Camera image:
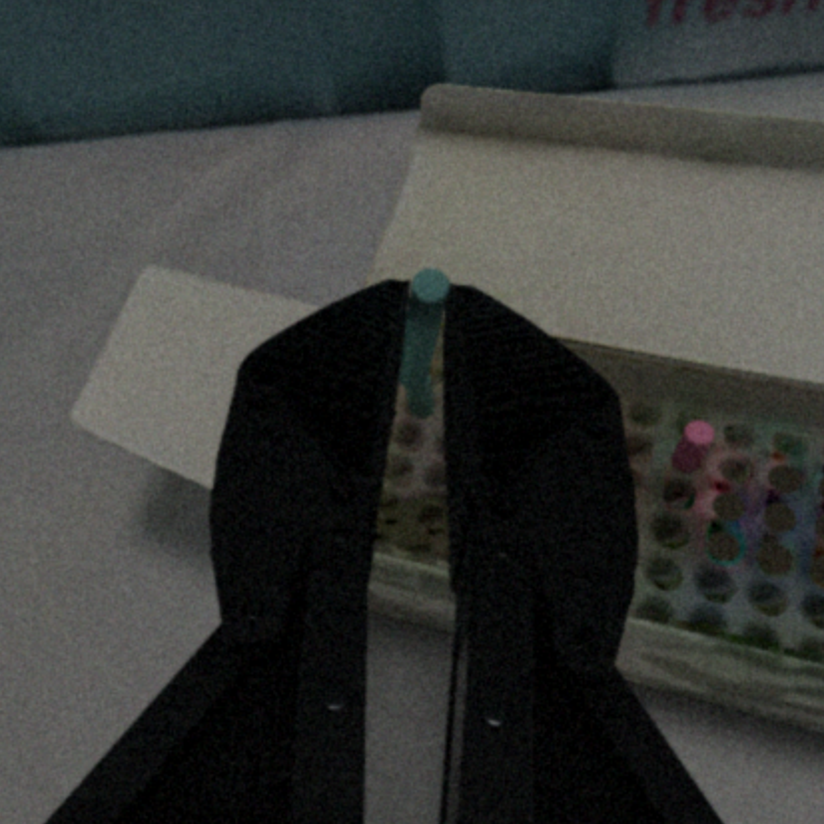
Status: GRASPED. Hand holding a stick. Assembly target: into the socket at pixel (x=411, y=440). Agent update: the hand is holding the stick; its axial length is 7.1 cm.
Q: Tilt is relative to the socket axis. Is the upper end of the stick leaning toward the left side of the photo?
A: No
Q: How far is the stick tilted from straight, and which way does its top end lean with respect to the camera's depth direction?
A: 16.5 degrees, top end toward the camera
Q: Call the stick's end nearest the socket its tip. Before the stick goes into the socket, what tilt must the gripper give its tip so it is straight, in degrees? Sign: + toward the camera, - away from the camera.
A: +16.5°
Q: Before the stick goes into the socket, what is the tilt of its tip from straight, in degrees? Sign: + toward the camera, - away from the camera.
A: -16.5°
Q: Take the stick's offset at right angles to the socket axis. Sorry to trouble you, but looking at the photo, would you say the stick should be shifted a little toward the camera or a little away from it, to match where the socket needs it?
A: toward
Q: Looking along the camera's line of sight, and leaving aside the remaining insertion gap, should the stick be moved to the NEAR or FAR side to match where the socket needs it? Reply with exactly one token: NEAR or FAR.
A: NEAR
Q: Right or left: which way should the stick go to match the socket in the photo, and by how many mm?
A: Left, 4 mm
